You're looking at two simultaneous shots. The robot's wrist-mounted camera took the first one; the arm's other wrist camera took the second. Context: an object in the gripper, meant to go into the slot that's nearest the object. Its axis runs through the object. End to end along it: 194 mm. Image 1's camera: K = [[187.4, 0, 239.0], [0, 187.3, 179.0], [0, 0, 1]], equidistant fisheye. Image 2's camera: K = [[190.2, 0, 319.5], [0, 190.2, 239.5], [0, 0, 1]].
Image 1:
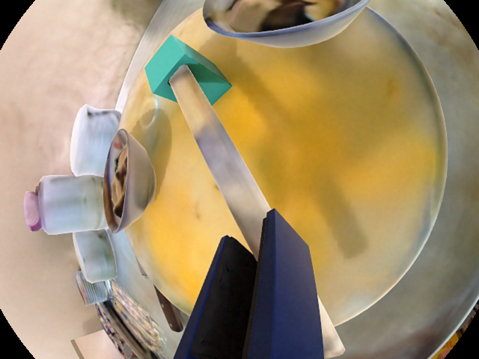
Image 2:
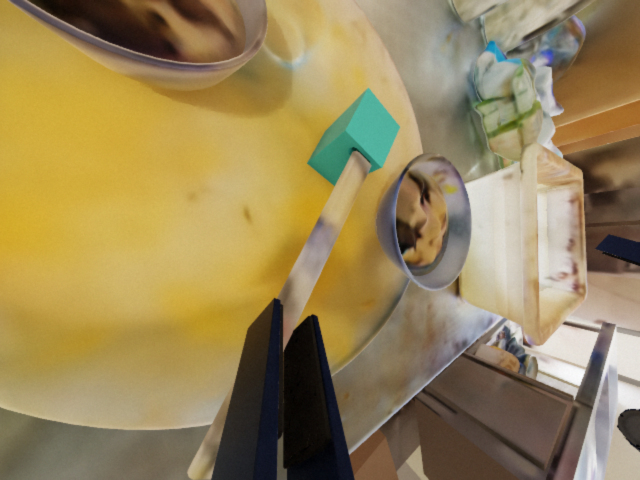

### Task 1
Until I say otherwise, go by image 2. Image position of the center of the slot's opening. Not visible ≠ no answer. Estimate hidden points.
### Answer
(359, 157)
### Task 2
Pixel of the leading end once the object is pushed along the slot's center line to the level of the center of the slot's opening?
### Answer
(362, 157)
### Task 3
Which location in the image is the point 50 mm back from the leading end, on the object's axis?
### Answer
(333, 217)
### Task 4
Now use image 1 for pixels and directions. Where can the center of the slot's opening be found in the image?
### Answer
(178, 75)
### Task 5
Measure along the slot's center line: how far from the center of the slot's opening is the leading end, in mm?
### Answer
1.9 mm
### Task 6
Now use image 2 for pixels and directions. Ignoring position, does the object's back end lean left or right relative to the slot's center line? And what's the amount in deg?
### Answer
Left, 1 degree
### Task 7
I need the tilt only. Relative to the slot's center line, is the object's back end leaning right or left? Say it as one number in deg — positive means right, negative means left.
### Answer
-1
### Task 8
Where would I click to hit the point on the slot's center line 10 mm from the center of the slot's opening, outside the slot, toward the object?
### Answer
(354, 168)
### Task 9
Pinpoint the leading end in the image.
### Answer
(361, 159)
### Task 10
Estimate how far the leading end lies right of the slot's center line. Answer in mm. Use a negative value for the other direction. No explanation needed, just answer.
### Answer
2.3
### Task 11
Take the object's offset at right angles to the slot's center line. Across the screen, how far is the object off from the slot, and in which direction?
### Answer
2.3 mm to the right
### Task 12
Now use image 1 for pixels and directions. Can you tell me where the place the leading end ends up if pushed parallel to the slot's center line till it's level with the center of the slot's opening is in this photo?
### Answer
(177, 73)
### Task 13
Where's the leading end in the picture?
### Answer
(178, 74)
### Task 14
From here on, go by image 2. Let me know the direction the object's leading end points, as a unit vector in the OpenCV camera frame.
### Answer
[0.43, -0.87, 0.24]
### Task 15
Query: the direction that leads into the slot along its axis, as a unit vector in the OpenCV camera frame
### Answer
[0.42, -0.87, 0.24]
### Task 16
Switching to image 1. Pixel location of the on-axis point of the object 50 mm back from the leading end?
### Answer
(203, 122)
